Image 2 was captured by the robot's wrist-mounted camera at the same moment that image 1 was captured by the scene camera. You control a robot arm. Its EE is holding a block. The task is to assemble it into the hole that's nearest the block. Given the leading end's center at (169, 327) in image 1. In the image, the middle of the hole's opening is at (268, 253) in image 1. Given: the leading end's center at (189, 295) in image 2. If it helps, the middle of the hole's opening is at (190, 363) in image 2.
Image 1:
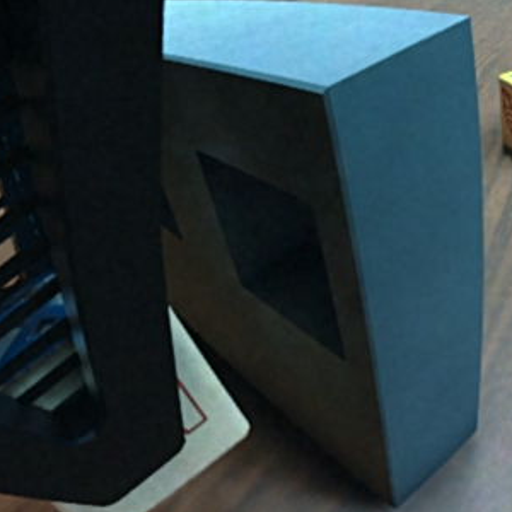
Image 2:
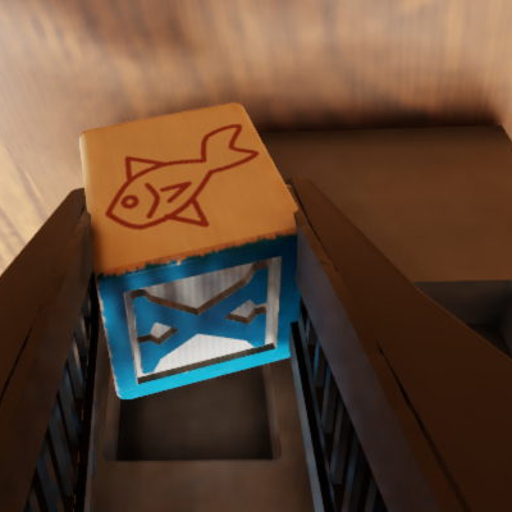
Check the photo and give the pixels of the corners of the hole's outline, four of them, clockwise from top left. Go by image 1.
(194, 148), (311, 203), (346, 362), (240, 285)

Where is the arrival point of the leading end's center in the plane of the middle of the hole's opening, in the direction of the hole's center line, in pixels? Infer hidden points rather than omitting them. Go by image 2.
(192, 351)

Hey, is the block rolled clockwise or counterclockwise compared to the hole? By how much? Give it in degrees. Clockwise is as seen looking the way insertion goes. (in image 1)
counterclockwise, 13.0°

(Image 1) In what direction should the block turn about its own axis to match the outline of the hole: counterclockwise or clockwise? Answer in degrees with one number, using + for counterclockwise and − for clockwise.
-13.0

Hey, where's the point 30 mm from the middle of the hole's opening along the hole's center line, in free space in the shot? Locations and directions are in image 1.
(113, 352)

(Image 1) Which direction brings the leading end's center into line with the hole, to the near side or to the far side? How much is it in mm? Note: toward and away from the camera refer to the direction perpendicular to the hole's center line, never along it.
near side, 2 mm

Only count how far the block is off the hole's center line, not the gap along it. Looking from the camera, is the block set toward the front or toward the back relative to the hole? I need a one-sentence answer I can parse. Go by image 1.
It is set toward the back.

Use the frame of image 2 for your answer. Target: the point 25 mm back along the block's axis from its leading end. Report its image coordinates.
(183, 195)

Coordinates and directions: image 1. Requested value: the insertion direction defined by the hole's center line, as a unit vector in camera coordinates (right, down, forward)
[0.79, -0.48, 0.40]

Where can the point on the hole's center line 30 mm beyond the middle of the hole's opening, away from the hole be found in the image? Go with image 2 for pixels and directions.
(183, 276)

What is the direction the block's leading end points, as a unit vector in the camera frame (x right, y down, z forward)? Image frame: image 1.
[0.76, -0.54, 0.35]

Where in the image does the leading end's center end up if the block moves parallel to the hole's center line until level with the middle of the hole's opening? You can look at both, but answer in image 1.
(269, 262)

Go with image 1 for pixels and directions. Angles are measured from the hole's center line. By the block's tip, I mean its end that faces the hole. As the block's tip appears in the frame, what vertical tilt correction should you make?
Tip tilted down

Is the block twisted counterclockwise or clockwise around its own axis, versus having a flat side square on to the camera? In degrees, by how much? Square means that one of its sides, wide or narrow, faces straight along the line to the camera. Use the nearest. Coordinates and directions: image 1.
clockwise, 27.5°

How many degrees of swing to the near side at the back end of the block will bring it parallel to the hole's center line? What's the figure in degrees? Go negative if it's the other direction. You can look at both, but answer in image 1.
3.0

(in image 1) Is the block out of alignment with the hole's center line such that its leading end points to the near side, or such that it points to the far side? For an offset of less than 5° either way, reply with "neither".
neither
